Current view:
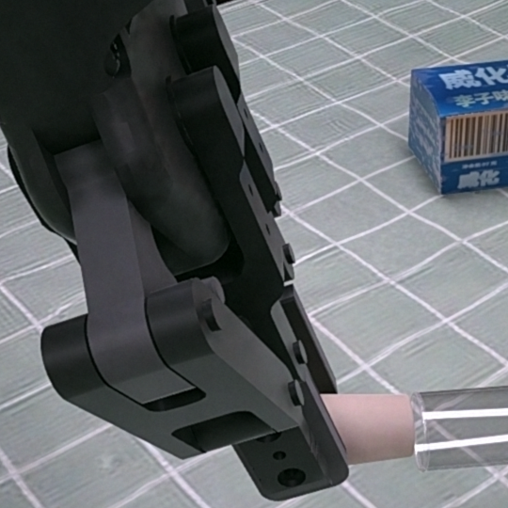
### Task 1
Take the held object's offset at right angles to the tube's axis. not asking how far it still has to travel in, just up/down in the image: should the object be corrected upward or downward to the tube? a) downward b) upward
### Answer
a
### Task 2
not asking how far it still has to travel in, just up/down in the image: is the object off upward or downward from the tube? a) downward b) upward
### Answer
b
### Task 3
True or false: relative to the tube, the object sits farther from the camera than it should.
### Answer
True
